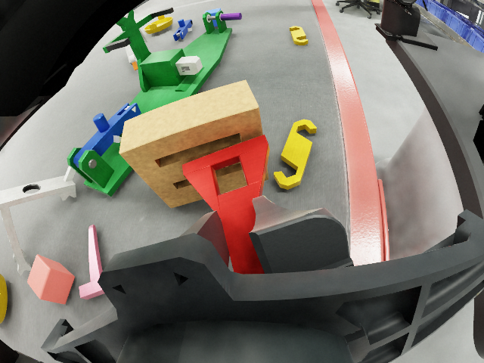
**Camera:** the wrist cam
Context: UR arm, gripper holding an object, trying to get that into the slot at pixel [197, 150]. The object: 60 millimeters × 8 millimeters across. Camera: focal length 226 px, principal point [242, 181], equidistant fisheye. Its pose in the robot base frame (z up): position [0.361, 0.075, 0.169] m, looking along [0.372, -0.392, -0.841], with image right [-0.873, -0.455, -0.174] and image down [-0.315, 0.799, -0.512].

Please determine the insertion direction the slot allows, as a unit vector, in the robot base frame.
[0.66, -0.76, 0.00]
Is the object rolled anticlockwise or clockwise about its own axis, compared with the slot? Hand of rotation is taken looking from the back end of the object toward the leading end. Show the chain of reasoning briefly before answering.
Across its leading end, its midline runs from [184, 167] to [265, 137]
Matched to the slot, that would run from [182, 165] to [265, 139]
So it's rolled about 6° anticlockwise
Final answer: anticlockwise
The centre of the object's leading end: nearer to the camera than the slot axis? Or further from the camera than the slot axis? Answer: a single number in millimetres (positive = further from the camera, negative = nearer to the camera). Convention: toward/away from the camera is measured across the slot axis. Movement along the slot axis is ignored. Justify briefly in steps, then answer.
Leading end at [223, 152], slot at [197, 150]
Gap along the axis ≈ 3.4 mm
Pushed straight in, it lands at [222, 148]
Its miss has a component of 3.0 px further from the camera
Scale that way ≈ 0.99 px/mm
Offset = 3.0 / 0.99 = 3.0 mm
Final answer: +3.0
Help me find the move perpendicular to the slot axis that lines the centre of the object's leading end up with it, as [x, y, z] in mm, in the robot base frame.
[12.4, 10.7, 5.7]
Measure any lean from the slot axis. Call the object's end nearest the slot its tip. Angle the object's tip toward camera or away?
away
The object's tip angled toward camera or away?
toward
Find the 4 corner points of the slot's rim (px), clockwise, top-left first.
[154, 160], [239, 132], [242, 141], [159, 167]
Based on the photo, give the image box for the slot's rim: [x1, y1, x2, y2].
[154, 132, 242, 167]
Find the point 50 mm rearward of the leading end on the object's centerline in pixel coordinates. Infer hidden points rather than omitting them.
[241, 221]
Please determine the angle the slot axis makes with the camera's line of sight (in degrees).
47°
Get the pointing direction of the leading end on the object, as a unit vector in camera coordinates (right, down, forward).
[-0.25, -0.86, 0.44]
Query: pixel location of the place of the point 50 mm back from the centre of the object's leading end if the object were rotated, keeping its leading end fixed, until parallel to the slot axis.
[240, 218]
